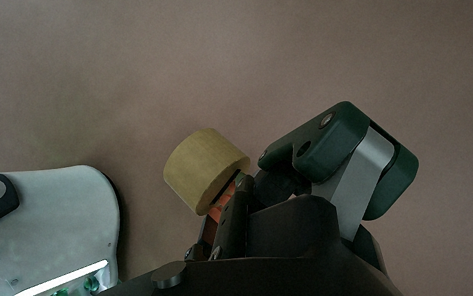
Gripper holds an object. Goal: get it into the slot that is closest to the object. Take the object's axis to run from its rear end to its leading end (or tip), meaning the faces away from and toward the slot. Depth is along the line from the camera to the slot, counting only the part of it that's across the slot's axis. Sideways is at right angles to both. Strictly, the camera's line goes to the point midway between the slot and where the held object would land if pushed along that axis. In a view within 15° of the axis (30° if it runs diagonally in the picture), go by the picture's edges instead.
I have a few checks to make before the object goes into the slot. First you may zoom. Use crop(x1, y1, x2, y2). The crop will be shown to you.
crop(180, 150, 280, 250)
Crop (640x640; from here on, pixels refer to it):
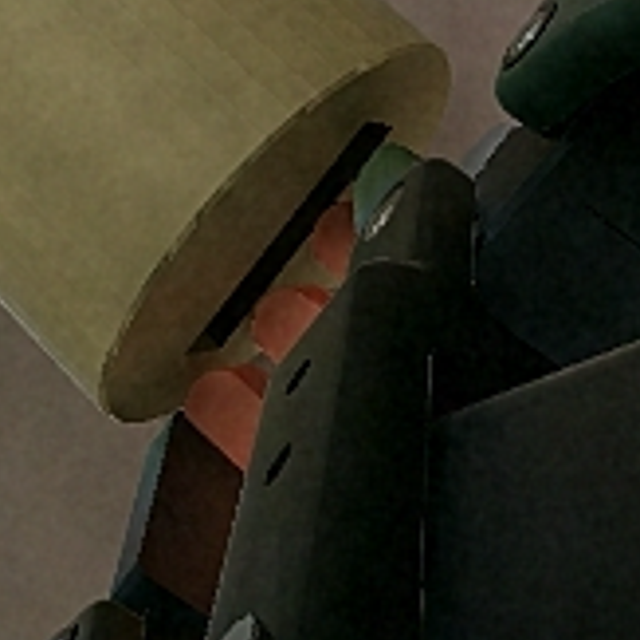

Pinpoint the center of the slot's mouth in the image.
(290, 238)

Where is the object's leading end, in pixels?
(269, 297)

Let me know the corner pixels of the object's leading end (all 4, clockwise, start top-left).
(337, 192), (361, 194), (204, 396), (174, 402)

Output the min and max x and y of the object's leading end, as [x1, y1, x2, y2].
[174, 192, 361, 402]

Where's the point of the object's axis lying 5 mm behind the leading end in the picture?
(300, 327)

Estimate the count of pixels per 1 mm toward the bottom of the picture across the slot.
8.9

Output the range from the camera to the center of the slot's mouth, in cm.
16.8 cm

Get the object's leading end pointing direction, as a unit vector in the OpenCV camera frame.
[-0.72, -0.59, 0.36]

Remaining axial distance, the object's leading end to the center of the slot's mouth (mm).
2.7 mm

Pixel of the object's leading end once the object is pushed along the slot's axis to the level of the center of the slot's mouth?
(252, 281)

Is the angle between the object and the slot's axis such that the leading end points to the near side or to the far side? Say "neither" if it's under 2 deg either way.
neither

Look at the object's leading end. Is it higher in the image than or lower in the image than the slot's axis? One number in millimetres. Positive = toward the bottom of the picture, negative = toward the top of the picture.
6.4
